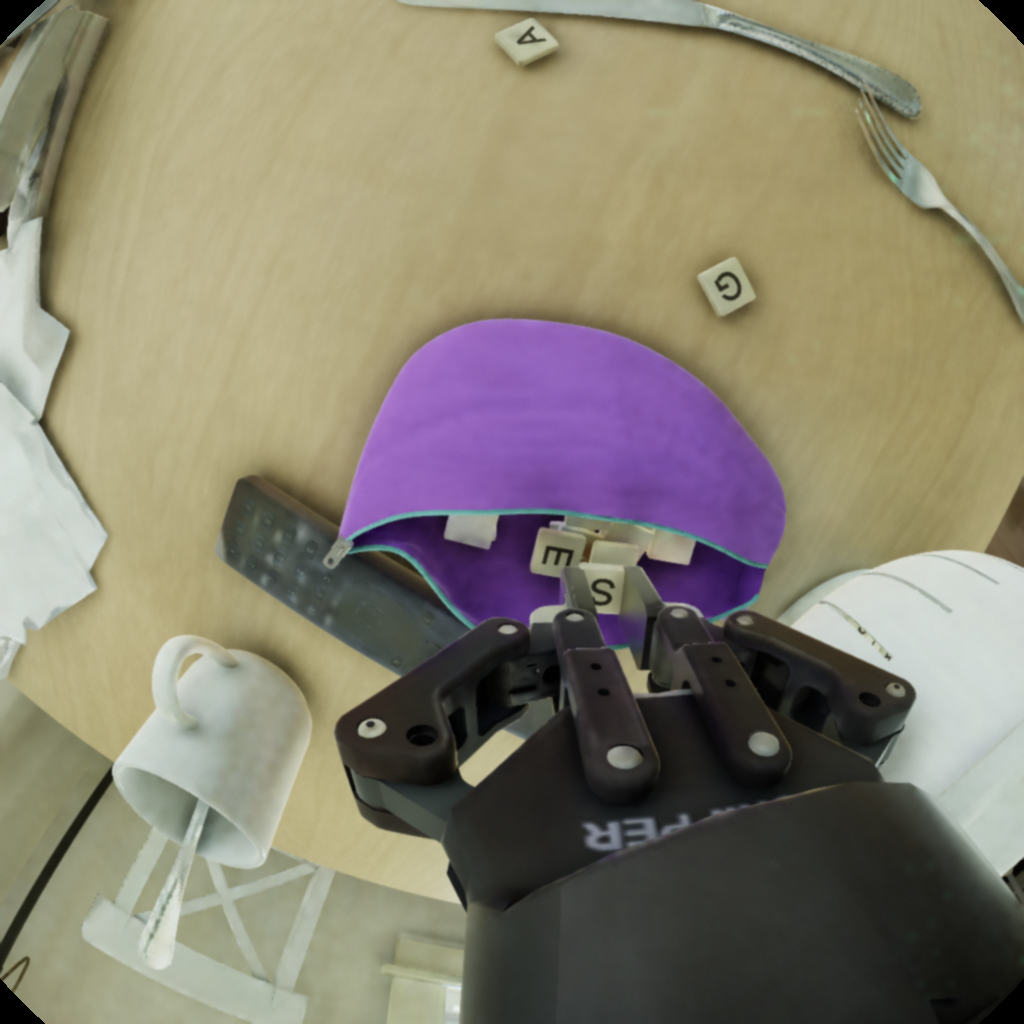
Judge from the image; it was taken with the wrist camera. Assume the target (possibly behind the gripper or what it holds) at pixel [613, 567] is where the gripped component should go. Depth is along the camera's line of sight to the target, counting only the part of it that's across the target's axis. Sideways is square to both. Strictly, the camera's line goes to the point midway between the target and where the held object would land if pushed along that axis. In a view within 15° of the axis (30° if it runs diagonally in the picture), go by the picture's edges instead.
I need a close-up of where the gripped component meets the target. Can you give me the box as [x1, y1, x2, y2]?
[530, 490, 670, 630]
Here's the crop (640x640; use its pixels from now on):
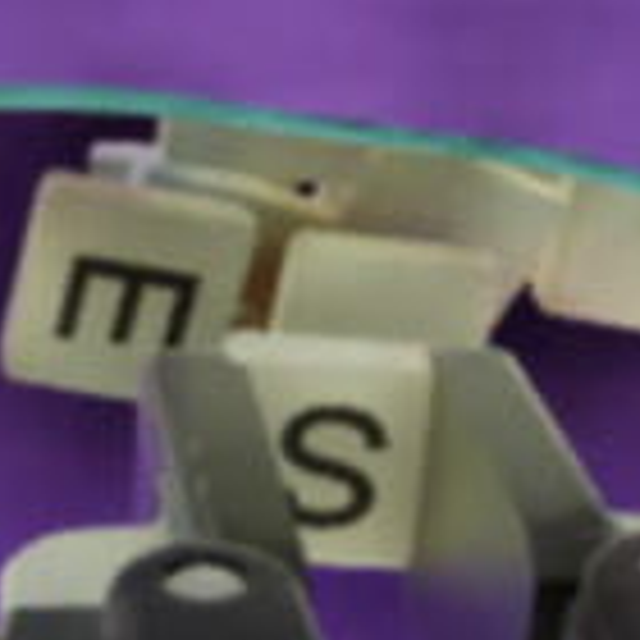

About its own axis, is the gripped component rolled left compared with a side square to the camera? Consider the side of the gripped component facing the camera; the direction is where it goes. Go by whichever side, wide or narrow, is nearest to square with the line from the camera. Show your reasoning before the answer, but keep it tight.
Across its leading end, its midline runs from (205,429) to (432,445)
Square to the camera, that would run from (207,471) to (432,403)
So it's rolled about 24° right
=> No

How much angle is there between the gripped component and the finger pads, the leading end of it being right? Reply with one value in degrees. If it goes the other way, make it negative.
0

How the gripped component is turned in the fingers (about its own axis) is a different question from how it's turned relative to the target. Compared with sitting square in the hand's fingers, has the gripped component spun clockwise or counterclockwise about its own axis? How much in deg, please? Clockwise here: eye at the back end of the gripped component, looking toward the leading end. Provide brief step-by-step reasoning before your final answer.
Across its leading end, its midline runs from (205,429) to (432,445)
Square in the fingers, that would run from (203,438) to (434,436)
So it's rolled about 5° clockwise
=> Clockwise, 5 deg

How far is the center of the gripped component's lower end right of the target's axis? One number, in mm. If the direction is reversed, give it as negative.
-7.0

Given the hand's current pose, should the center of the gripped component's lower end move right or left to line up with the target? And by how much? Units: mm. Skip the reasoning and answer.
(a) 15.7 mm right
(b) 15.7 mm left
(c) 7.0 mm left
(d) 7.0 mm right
d

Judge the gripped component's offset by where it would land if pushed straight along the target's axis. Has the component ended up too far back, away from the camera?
No

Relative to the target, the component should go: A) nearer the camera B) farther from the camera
B

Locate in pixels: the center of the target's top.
(381,356)

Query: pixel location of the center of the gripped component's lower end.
(320,437)

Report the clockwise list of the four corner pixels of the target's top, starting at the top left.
(297,248), (507,270), (459,457), (256,439)

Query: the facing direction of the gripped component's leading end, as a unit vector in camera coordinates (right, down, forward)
[0.01, -0.38, 0.92]

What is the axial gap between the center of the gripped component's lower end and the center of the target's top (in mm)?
16.6 mm

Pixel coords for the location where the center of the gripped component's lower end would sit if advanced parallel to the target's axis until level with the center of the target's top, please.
(290,339)

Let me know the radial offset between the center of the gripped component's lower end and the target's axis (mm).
8.4 mm
